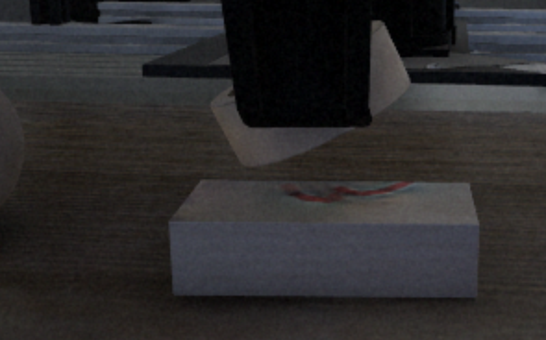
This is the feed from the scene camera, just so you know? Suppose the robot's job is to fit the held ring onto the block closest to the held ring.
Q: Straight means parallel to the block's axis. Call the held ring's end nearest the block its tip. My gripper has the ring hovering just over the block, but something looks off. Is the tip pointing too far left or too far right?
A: Too far right.
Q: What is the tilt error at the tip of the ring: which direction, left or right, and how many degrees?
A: Right, 25°
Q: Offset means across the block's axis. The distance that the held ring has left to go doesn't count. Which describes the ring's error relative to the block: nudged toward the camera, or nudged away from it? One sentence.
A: It's nudged away from the camera.
